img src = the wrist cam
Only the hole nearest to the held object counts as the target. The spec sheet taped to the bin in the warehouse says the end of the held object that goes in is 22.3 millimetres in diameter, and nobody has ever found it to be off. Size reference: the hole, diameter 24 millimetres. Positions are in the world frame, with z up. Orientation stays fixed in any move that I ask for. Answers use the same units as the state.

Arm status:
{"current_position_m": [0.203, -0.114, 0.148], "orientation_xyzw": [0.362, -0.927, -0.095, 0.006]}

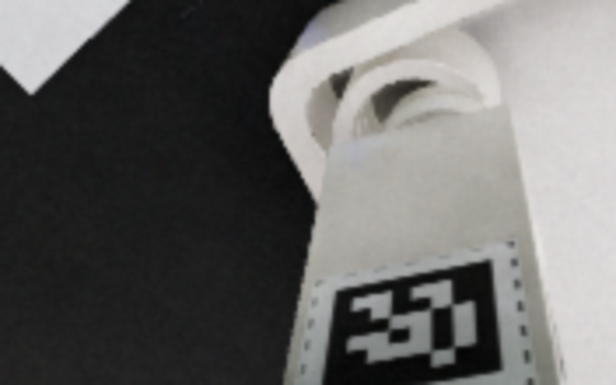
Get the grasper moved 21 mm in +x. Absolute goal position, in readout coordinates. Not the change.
[0.224, -0.114, 0.148]
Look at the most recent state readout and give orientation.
[0.362, -0.927, -0.095, 0.006]
